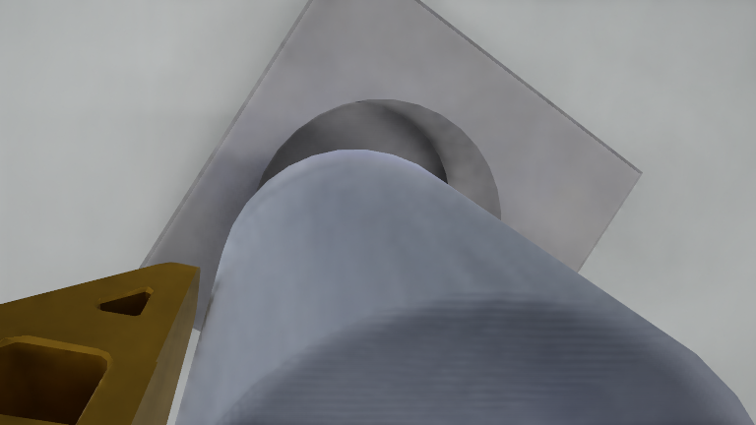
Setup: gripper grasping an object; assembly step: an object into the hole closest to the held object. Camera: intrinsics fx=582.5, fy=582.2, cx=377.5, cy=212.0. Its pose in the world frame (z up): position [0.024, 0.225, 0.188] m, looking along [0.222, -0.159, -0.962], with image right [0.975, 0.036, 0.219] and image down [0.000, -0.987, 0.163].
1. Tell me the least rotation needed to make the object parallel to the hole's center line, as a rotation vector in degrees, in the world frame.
[3, 5, 0]

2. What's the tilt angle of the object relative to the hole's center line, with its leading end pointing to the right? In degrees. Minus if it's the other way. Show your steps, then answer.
Leading end at (354, 278)
50 mm back along its center line: (385, 360)
If it were straight, that would be at (417, 374)
The difference has a component of 32.3 px to the left
At about 6.91 px/mm, that's 32.3 / 6.91 = 4.7 mm
Its tail end leans asin(4.7 / 50) = 5° that way, so its leading end points to the right
Answer: 5

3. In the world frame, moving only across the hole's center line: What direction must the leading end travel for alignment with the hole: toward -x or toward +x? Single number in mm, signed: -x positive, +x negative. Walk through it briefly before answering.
Move to the right ≈ 8.3 mm, along [1.00, 0.04, 0.00]
Move toward the bottom of the picture ≈ -9.0 mm, along [0.04, -1.00, 0.00]
x: 8.3 × 1.0 + -9.0 × 0.04 = 7.9 mm
Answer: -7.9

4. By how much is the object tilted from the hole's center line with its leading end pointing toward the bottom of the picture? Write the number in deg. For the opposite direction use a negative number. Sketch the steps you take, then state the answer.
Leading end at (354, 278)
50 mm back along its center line: (385, 360)
If it were straight, that would be at (417, 374)
The difference has a component of 16.4 px toward the top of the picture
At about 6.69 px/mm, that's 16.4 / 6.69 = 2.5 mm
Its tail end leans asin(2.5 / 50) = 3° that way, so its leading end points toward the bottom of the picture
Answer: 3

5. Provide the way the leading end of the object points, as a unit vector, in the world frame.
[0.10, -0.05, -0.99]

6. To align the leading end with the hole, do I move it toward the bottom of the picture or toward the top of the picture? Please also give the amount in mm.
9.0 mm up

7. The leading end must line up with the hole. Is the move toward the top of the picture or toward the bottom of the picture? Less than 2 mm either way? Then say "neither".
Up

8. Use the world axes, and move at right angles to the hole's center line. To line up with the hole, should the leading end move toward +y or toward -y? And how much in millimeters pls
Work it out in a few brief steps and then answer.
Move to the right ≈ 8.3 mm, along [1.00, 0.04, 0.00]
Move toward the bottom of the picture ≈ -9.0 mm, along [0.04, -1.00, 0.00]
y: 8.3 × 0.04 + -9.0 × -1.0 = 9.3 mm
Answer: 9.3 mm +y
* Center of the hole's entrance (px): (381, 229)
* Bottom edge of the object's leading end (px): (355, 401)
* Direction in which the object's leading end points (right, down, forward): [-0.13, -0.12, 0.99]
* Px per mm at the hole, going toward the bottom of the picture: 4.1
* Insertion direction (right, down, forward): [-0.22, -0.16, 0.96]
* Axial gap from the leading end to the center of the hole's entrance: 9.0 mm
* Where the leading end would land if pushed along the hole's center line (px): (347, 268)
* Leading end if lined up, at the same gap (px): (390, 237)
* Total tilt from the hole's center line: 6°
